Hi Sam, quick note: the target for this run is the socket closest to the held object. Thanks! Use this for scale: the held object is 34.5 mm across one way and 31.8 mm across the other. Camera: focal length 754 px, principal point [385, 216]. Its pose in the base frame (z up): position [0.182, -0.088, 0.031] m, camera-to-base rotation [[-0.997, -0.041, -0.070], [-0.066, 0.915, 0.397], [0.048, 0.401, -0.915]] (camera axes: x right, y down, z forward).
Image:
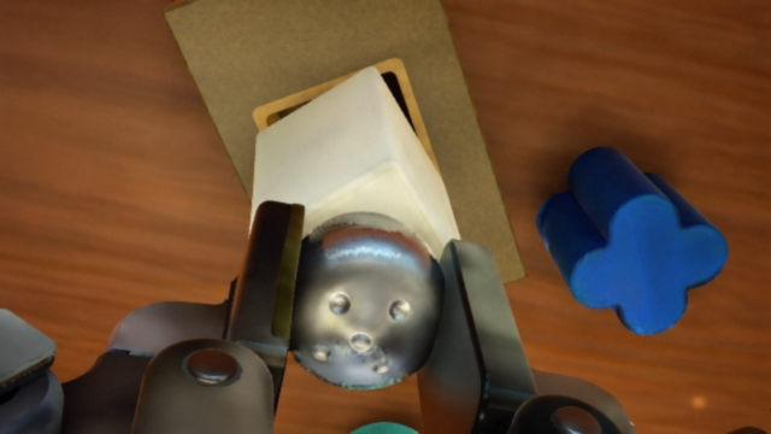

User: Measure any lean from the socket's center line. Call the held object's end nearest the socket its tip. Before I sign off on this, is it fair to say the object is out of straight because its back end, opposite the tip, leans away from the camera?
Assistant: No
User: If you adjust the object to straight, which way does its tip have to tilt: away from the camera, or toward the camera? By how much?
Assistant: Toward the camera, 2 degrees
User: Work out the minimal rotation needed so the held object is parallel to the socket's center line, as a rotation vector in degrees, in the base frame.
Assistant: [-2, 1, 0]
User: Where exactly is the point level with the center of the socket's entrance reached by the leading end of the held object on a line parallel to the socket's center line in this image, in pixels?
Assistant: [352, 147]
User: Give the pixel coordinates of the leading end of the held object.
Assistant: [352, 161]
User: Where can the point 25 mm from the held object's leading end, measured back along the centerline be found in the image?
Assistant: [355, 199]
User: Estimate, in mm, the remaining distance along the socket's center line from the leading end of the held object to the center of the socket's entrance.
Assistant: 10.0 mm
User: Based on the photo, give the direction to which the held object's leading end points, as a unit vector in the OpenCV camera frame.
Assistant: [-0.06, -0.37, 0.93]
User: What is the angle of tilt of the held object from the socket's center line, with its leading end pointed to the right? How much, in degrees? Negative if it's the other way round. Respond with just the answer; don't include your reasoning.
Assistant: -1
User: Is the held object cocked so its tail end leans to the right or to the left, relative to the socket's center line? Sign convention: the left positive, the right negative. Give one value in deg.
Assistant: -1
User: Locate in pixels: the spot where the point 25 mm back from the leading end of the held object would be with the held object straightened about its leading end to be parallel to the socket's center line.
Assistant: [353, 202]
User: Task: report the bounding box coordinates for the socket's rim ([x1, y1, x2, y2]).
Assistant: [263, 69, 440, 243]
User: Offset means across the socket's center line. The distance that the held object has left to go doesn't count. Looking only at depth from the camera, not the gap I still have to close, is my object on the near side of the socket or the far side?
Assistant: It's on the near side.
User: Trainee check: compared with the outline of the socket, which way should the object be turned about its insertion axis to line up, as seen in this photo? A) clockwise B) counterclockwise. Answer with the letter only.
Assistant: A
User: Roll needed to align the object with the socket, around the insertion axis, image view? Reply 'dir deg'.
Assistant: cw 11
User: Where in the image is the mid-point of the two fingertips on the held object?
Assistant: [362, 279]
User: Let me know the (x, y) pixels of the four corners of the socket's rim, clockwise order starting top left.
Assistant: [263, 116], [394, 69], [440, 201], [318, 243]
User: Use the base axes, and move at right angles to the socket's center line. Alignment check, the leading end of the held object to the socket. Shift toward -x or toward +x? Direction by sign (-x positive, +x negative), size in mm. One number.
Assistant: 0.7
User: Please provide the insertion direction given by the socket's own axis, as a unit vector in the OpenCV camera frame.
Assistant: [-0.05, -0.40, 0.91]
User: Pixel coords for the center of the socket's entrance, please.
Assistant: [354, 160]
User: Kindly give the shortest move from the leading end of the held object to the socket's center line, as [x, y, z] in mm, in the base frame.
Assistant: [-0.7, 3.3, 0.0]
